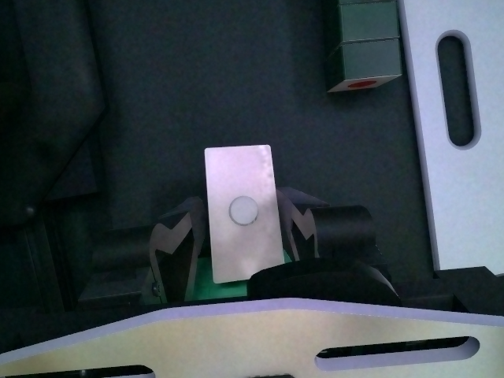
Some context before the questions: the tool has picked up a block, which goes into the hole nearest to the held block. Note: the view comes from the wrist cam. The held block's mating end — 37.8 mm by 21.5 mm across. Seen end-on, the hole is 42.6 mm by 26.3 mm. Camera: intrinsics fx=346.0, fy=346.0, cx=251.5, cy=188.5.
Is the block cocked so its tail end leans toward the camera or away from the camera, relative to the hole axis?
Away
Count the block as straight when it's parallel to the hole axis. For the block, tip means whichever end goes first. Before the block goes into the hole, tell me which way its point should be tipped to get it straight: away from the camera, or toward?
Away
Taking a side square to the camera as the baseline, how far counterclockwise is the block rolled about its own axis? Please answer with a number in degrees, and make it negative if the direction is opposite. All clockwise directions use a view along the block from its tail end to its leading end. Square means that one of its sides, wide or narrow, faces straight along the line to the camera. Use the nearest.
5
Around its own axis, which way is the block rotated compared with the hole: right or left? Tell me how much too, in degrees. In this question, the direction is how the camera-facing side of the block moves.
Right, 4°
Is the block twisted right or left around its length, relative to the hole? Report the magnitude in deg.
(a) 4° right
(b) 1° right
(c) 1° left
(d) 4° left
a
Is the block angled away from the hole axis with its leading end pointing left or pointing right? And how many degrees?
Left, 1°
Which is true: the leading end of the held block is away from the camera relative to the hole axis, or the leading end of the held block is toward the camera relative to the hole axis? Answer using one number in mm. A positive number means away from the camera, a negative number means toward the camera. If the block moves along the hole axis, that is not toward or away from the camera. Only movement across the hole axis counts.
2.8
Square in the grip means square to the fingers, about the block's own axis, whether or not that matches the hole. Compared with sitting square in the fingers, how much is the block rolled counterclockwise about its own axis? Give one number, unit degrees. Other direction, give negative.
7
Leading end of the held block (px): [247, 277]
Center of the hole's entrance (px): [246, 283]
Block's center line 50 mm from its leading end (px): [240, 187]
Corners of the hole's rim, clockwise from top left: [208, 280], [282, 272], [290, 288], [205, 297]
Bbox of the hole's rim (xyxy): [205, 272, 290, 297]
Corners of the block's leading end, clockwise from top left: [213, 279], [277, 272], [284, 276], [213, 284]
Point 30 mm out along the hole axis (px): [241, 228]
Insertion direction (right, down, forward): [0.09, 0.99, 0.07]
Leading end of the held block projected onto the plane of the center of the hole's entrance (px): [247, 282]
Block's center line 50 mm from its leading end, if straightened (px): [238, 186]
